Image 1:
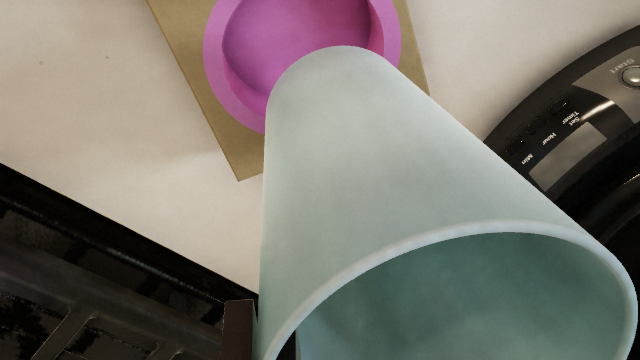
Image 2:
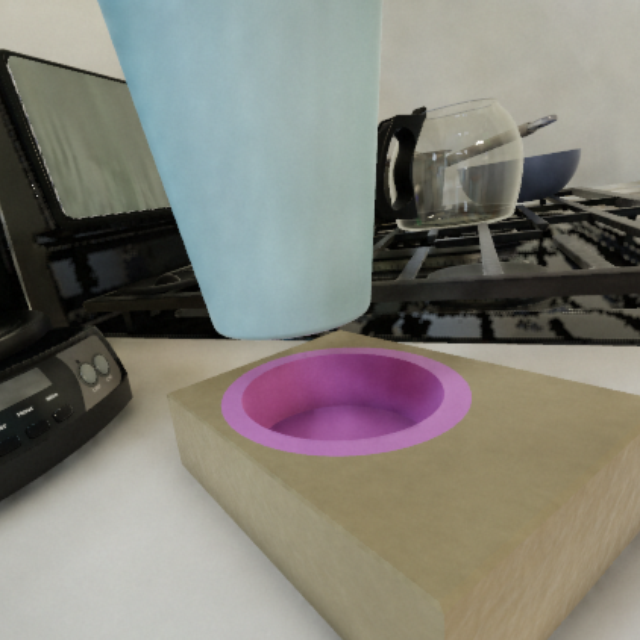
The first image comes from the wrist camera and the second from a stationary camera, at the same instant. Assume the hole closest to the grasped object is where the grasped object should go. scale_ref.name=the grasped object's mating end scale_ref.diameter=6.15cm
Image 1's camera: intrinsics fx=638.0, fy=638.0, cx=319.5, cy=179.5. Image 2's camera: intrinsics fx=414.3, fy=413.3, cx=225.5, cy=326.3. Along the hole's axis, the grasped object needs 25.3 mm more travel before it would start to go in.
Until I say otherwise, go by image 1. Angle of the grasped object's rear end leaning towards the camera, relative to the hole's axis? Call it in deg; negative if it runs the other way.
-0.9
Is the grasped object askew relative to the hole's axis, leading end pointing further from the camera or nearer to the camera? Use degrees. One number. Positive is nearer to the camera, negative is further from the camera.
0.9
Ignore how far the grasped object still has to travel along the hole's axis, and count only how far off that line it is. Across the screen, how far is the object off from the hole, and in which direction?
4 mm to the right
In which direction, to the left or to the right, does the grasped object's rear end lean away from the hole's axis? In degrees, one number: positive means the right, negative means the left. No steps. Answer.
1.3
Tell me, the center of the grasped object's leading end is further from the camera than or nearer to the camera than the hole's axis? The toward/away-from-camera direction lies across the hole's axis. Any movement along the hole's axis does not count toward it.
Further
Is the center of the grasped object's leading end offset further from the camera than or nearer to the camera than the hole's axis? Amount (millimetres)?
16 mm further
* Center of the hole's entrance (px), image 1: (304, 53)
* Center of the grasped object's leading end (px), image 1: (335, 110)
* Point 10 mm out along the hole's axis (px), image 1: (307, 63)
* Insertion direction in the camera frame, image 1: [-0.16, -0.56, 0.82]
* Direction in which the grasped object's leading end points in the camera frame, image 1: [-0.18, -0.56, 0.81]
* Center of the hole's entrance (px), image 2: (336, 388)
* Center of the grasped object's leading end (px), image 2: (290, 316)
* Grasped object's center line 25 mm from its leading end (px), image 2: (279, 247)
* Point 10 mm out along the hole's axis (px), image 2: (333, 361)
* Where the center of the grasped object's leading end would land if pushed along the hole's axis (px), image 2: (298, 380)
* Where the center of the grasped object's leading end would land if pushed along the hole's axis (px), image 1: (325, 82)
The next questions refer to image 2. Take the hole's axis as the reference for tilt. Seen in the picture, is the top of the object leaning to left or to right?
left
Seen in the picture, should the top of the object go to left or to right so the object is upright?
right
